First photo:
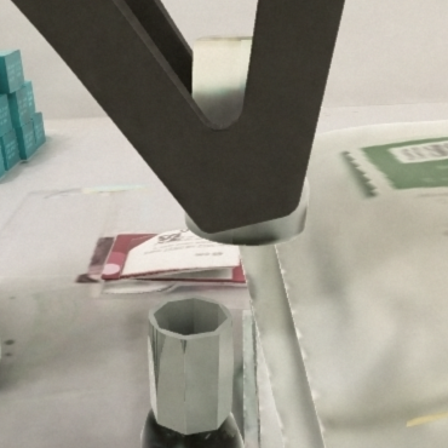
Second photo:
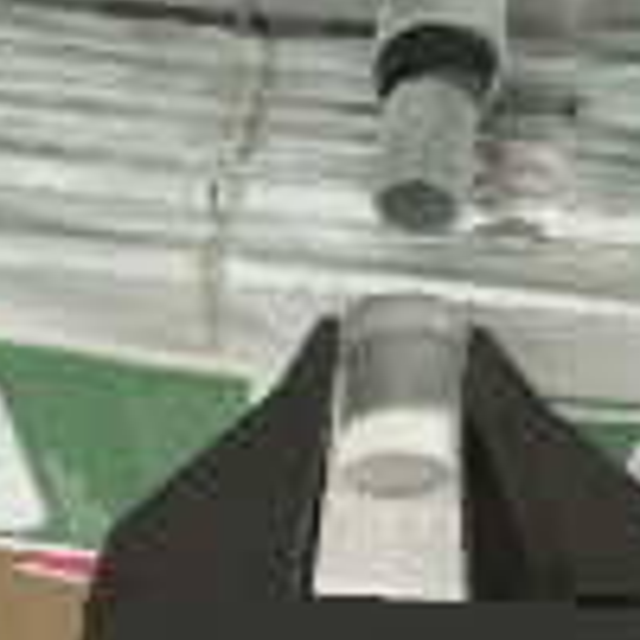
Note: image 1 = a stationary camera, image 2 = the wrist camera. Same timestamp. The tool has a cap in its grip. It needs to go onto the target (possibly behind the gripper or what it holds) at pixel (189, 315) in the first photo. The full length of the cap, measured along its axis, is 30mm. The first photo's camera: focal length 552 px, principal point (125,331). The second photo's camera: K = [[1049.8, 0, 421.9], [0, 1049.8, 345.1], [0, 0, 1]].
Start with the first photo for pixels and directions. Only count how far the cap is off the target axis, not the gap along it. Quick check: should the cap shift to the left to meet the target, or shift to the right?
It should shift to the left.

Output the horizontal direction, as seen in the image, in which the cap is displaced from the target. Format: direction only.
right

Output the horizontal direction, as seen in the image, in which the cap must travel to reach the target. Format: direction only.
left

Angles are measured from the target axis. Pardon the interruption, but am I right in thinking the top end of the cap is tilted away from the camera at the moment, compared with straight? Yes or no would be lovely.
Yes
